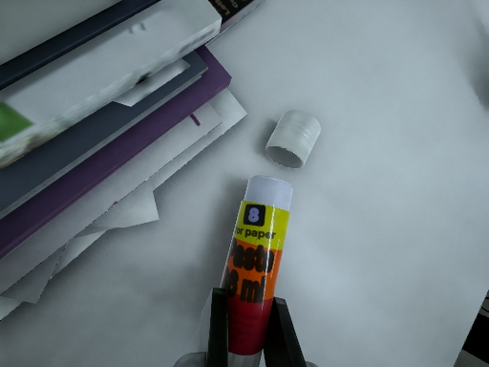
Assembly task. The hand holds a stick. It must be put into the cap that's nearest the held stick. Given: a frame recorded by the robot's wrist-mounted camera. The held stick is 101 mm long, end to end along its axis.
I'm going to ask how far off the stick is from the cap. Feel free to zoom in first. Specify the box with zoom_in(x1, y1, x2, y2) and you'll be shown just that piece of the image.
zoom_in(130, 87, 410, 367)
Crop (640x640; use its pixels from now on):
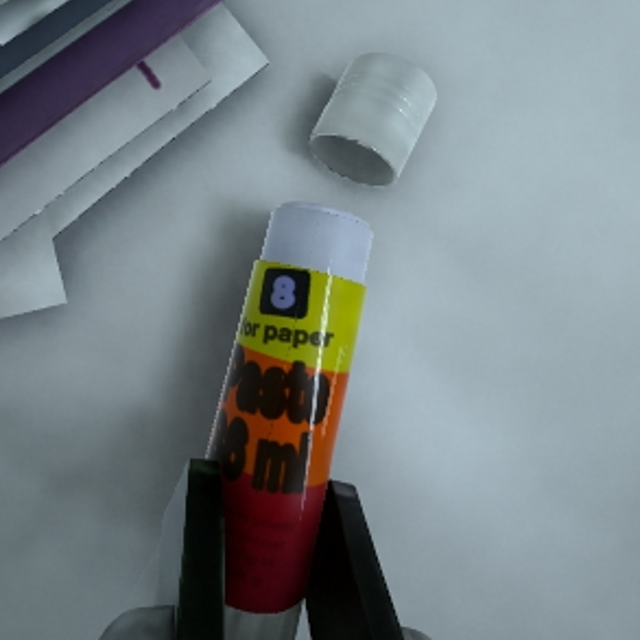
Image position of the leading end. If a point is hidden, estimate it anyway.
(323, 215)
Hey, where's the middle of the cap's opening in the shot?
(351, 161)
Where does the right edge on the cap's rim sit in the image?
(392, 181)
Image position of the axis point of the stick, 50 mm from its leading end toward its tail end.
(279, 410)
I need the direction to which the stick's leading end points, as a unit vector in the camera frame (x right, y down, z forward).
[0.24, -0.96, 0.17]
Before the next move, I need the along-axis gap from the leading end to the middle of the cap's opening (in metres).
0.0219 m
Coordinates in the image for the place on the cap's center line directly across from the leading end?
(318, 224)
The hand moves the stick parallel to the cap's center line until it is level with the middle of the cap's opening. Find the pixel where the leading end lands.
(358, 146)
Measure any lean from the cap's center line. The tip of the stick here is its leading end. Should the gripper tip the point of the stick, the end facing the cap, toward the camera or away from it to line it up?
Away from it
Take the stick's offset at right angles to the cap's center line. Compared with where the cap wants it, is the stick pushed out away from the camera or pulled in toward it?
Pulled in
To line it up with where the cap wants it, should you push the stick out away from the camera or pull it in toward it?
Push out
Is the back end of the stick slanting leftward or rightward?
It slants rightward.
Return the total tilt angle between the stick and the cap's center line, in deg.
14 degrees
